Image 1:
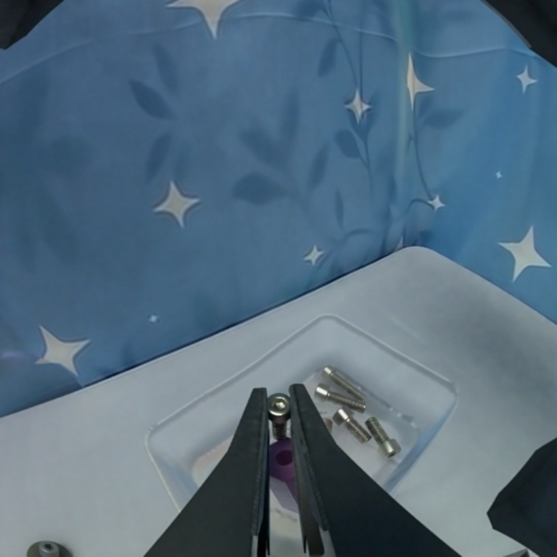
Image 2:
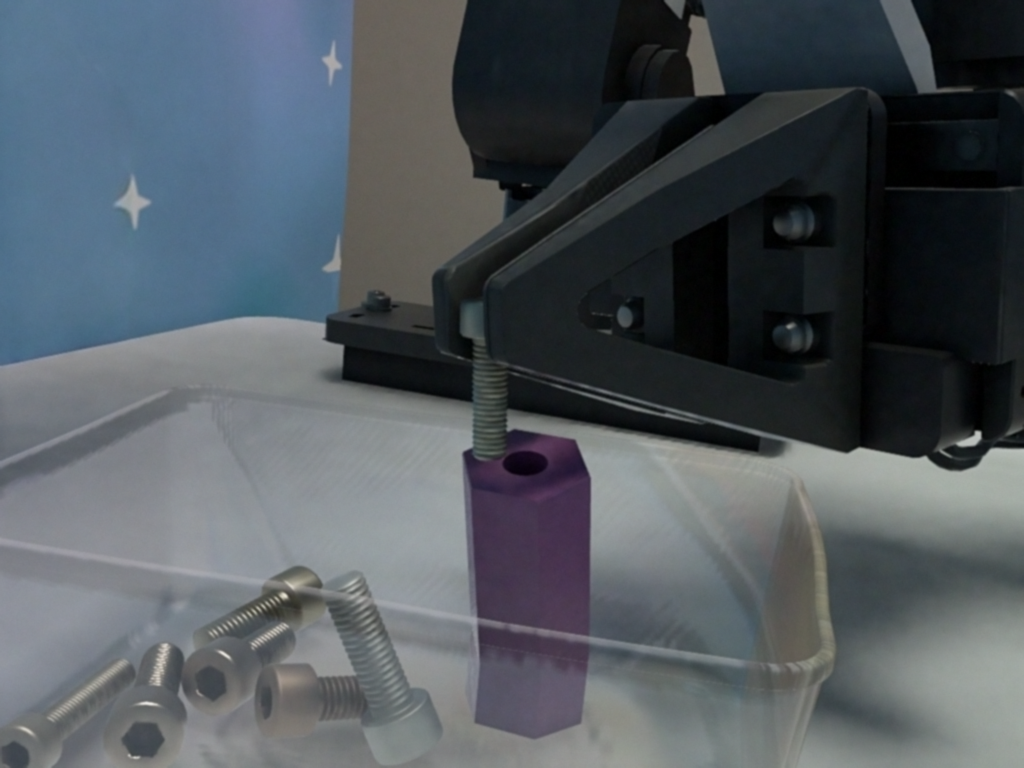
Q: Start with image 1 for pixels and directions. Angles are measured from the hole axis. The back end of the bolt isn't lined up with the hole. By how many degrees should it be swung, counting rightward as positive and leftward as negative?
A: -8°
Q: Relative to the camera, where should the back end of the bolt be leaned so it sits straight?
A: Away from the camera
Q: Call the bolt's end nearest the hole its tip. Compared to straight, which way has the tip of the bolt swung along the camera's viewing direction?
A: Away from the camera
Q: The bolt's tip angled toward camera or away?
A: away
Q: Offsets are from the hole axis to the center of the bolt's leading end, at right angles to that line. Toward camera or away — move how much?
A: 8.7 mm toward the camera.
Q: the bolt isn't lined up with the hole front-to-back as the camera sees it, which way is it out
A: back, away from the camera
